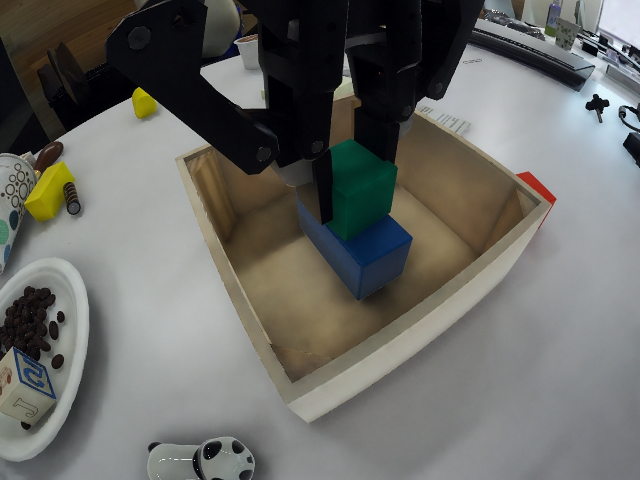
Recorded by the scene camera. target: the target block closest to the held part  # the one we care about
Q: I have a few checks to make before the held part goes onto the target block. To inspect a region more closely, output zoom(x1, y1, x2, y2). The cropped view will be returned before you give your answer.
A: zoom(290, 100, 500, 310)
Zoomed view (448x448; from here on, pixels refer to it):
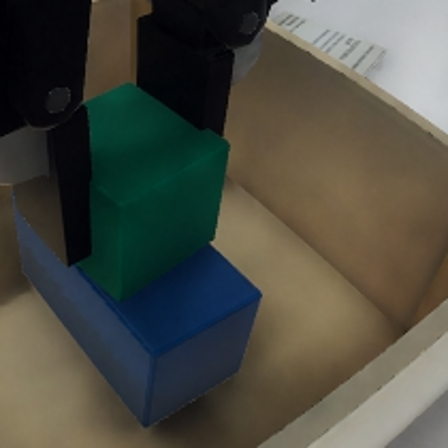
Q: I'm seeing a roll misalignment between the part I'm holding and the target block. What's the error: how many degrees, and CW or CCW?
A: 7° CCW
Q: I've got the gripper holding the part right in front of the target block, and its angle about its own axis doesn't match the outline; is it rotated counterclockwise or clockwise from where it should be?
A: It's rotated 7° counterclockwise from where it should be.
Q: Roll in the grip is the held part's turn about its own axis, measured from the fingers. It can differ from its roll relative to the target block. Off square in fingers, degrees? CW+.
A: -5°
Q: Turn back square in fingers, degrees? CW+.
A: +5°
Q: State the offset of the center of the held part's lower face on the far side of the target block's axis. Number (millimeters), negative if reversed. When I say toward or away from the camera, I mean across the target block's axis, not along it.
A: 0.6
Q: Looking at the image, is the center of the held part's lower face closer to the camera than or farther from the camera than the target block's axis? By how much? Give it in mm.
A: Farther, 0.6 mm
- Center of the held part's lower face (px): [124, 231]
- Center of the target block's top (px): [128, 236]
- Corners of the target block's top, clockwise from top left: [8, 189], [108, 145], [265, 293], [153, 359]
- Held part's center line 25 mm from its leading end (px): [125, 144]
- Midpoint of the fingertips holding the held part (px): [117, 201]
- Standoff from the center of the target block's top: 0.7 mm
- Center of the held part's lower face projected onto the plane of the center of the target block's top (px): [124, 234]
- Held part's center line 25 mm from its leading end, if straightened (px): [124, 144]
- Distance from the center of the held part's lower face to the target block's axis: 1.0 mm
